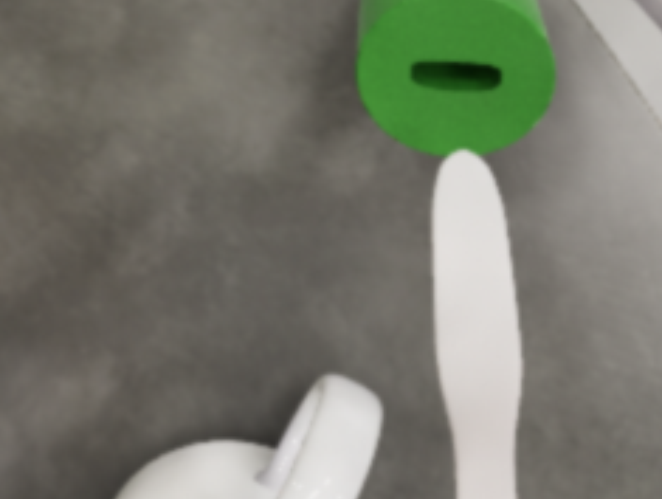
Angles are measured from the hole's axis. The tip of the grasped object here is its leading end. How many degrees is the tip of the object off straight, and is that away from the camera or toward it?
10°, toward the camera
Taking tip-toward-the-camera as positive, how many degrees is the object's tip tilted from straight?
10 degrees
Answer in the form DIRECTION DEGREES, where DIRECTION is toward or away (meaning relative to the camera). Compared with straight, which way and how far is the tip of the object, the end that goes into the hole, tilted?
toward 10
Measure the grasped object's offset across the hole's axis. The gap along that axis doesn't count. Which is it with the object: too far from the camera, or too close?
Too far from the camera, 4.3 mm.
